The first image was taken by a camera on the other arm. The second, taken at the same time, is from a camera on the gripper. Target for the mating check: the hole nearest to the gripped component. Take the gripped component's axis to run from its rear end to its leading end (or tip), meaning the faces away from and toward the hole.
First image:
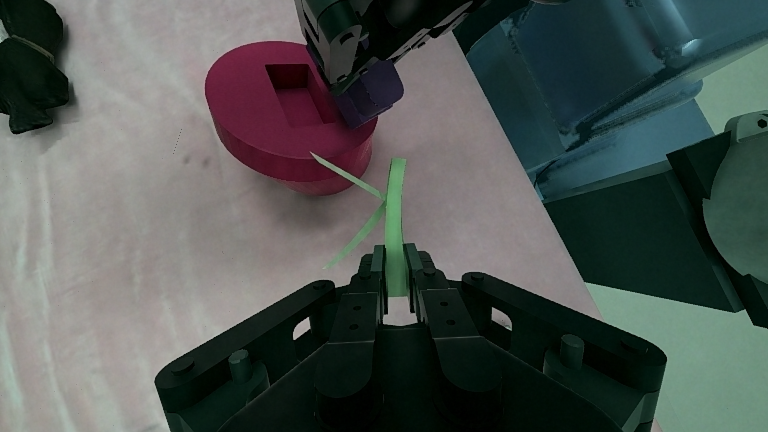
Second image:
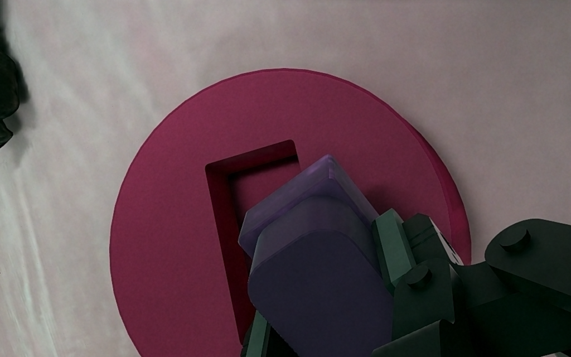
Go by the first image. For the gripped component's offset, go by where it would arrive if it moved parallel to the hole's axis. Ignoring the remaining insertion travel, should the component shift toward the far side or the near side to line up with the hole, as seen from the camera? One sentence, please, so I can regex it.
It should shift toward the far side.

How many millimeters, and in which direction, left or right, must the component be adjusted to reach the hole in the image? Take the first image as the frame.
32.5 mm, left

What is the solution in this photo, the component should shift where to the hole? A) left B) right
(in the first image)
A

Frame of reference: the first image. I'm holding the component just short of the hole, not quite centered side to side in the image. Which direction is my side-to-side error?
Rightward.

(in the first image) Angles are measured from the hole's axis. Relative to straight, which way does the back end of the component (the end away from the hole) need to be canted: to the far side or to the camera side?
Far side

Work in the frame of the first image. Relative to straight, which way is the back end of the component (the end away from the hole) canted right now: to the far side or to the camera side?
Camera side

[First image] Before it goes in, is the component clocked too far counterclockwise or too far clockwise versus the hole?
counterclockwise

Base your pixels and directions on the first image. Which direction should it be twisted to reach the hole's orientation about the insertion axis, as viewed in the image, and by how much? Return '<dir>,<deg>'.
clockwise,20

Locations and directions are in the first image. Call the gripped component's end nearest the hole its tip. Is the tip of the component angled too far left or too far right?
Too far left
